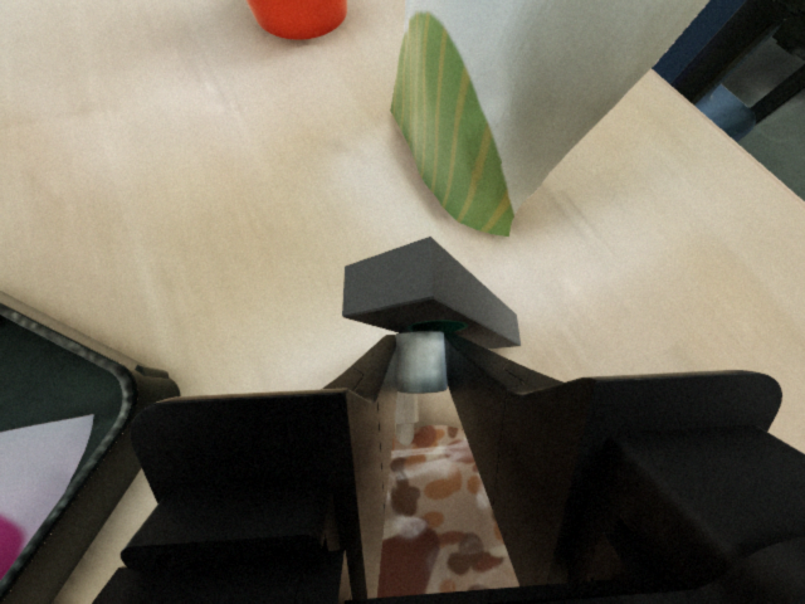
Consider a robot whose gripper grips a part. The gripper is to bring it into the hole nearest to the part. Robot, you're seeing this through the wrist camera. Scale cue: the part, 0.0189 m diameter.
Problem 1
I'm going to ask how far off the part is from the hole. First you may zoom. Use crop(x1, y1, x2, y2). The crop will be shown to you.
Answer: crop(340, 250, 500, 410)
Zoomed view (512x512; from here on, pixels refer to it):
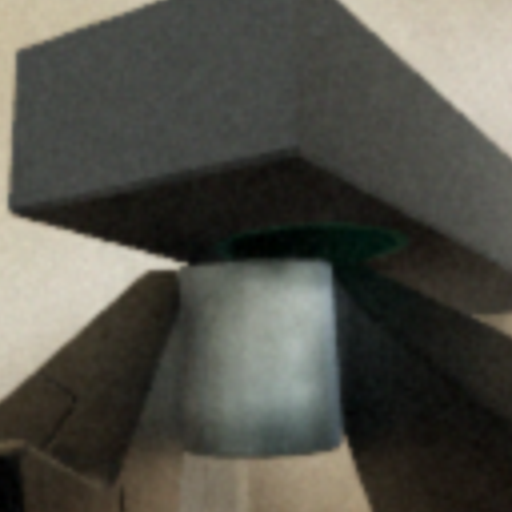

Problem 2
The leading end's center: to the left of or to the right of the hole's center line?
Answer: Left

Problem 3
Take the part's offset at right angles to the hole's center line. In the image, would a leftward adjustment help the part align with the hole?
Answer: No

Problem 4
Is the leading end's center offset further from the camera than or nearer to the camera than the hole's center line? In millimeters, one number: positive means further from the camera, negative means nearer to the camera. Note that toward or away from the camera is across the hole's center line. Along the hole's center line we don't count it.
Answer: 3.9

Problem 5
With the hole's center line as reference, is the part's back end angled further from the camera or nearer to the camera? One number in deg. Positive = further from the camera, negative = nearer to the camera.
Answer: 6

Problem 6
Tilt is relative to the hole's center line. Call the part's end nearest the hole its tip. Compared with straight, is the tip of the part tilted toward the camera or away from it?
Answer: The tip is tilted 6° toward the camera.
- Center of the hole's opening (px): (310, 246)
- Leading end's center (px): (253, 265)
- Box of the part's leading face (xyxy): [175, 256, 331, 272]
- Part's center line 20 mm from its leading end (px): (261, 436)
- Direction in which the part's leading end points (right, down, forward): [-0.03, -0.98, 0.21]
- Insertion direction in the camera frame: [-0.01, -0.95, 0.31]
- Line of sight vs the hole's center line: 78 degrees
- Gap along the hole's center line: 1.2 mm
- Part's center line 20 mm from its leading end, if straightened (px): (258, 437)
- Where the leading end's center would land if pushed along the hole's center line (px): (252, 255)
